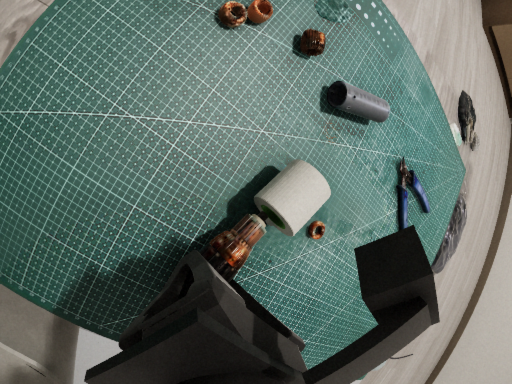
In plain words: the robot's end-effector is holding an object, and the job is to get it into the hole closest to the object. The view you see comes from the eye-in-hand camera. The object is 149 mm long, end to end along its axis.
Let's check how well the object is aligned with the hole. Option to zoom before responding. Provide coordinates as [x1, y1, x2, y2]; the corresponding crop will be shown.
[210, 160, 340, 290]
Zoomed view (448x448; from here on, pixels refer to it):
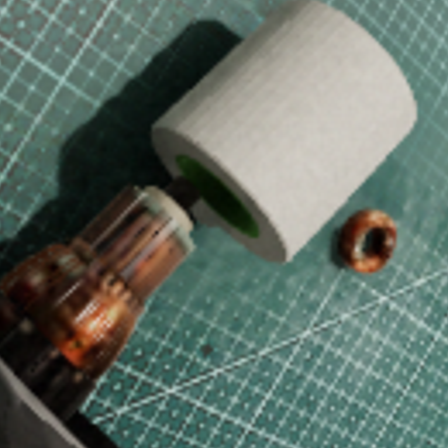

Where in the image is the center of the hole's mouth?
[217, 196]

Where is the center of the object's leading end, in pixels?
[190, 185]

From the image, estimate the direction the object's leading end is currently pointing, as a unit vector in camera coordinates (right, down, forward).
[0.69, -0.68, 0.24]

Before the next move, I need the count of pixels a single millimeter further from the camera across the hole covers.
1.2

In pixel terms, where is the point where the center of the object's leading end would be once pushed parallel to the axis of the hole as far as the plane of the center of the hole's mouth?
[195, 180]

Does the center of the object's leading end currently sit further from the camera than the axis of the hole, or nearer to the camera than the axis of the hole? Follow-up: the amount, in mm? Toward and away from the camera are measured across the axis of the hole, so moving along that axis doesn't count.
Hard to tell from this view: probably between 7.0 mm nearer and 6.0 mm further. A closer look or another angle would help.

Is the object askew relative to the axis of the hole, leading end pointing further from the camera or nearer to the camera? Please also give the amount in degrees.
nearer, 0.9°

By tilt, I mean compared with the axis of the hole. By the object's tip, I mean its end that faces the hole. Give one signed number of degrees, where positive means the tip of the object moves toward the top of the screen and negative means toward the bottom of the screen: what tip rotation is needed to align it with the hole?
-1.5

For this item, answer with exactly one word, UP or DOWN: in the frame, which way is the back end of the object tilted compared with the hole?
DOWN

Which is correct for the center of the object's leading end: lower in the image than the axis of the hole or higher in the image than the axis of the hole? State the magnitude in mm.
higher, 5.5 mm

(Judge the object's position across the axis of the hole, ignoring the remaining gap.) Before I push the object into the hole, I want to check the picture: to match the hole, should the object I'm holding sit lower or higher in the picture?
lower
